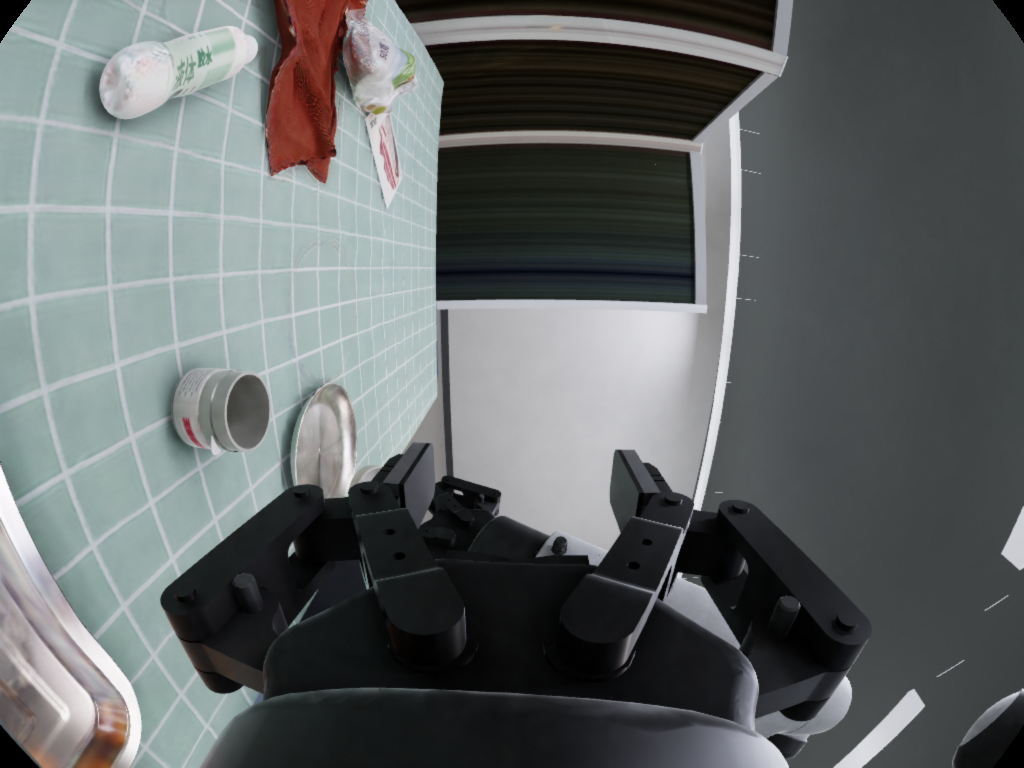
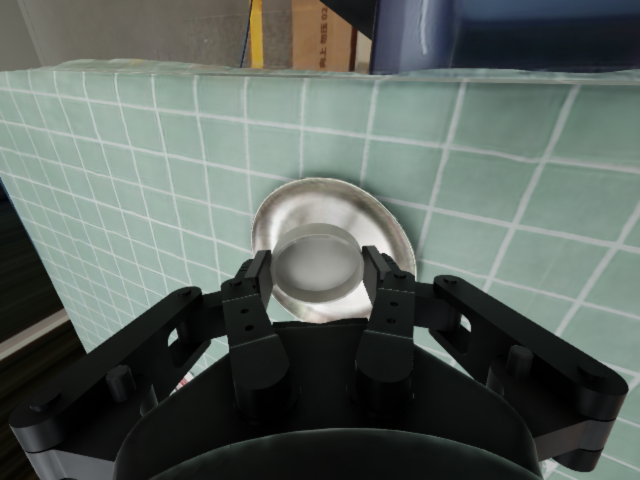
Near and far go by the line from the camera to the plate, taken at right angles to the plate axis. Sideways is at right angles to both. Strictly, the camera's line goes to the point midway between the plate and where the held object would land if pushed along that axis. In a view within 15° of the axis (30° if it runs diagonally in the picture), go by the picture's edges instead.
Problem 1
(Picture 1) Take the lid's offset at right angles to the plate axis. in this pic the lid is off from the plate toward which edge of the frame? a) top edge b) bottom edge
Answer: b

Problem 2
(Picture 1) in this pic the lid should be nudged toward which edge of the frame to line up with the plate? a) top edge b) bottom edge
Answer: a

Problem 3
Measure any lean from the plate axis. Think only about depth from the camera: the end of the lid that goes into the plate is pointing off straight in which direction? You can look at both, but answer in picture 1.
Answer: Away from the camera

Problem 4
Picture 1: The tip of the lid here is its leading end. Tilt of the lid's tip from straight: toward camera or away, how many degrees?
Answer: Away, 28°

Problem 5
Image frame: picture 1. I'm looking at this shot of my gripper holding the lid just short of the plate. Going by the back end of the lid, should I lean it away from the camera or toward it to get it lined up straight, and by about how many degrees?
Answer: Away from the camera, 28°

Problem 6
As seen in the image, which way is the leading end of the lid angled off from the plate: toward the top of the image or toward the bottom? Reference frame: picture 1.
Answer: top
